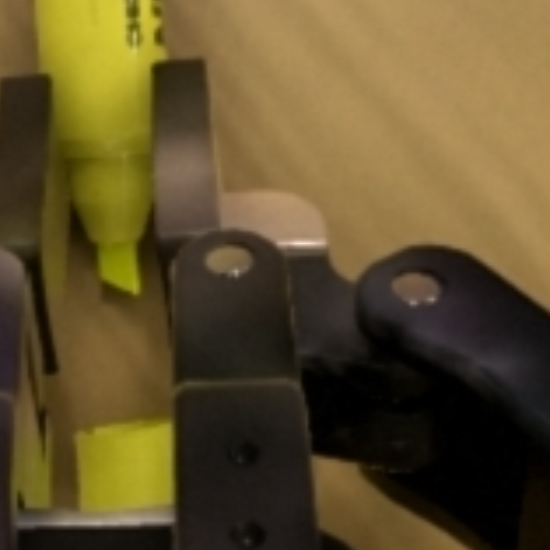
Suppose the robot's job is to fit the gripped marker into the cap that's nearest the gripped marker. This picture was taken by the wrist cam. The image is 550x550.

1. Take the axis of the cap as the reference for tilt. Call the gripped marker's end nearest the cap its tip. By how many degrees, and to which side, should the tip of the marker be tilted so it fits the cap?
5° to the right
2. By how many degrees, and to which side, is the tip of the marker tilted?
5° to the left
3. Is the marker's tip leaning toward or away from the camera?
It's leaning away from the camera.
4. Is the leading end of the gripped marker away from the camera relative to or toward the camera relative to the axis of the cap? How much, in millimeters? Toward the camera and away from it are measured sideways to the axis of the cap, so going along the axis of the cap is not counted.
Can't tell exactly from this view: somewhere between 17.0 mm toward and 10.0 mm away. A closer look or another angle would help.
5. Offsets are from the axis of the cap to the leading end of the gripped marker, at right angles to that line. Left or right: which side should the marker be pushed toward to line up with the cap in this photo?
left
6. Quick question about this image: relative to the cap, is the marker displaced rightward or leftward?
It's displaced rightward.
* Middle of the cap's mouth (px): x=130, y=426
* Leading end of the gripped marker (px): x=126, y=293
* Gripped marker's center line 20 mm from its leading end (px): x=116, y=148
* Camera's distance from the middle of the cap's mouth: 20.1 cm
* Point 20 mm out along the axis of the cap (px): x=106, y=277
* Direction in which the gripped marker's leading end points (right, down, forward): [0.09, 0.99, 0.11]
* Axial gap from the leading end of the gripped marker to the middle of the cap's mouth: 17.6 mm
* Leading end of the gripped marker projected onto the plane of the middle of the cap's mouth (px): x=147, y=421
